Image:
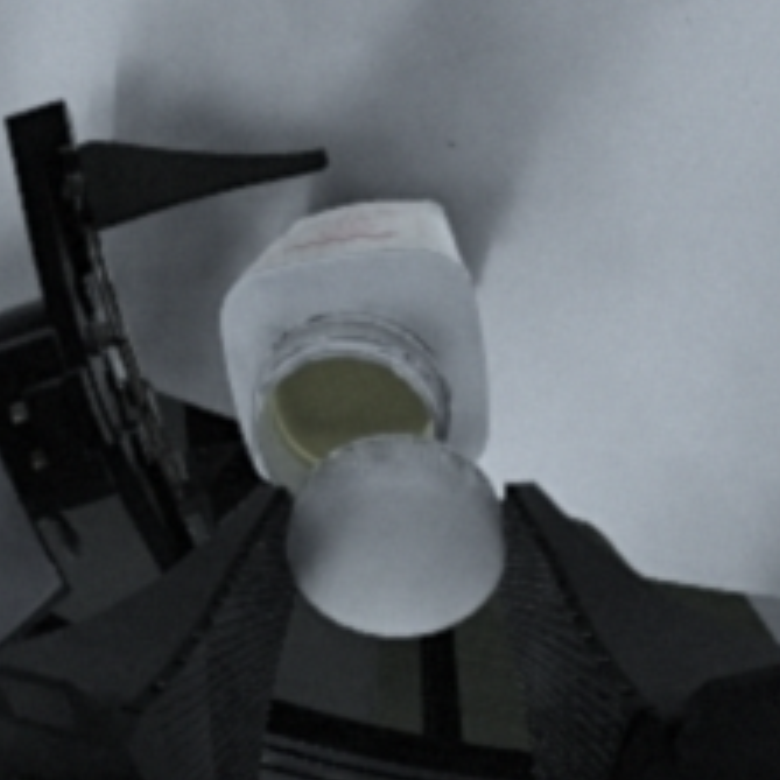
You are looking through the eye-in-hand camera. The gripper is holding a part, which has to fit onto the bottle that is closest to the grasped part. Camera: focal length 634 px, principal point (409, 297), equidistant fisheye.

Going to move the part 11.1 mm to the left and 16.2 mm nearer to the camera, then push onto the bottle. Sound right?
Yes. It's already straight, so go ahead.
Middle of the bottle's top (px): (345, 440)
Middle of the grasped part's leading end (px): (397, 526)
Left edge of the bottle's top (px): (249, 429)
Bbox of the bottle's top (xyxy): [250, 349, 442, 519]
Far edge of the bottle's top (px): (339, 519)
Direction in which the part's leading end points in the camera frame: [-0.01, -0.23, 0.97]
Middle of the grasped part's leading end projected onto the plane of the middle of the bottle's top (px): (397, 518)
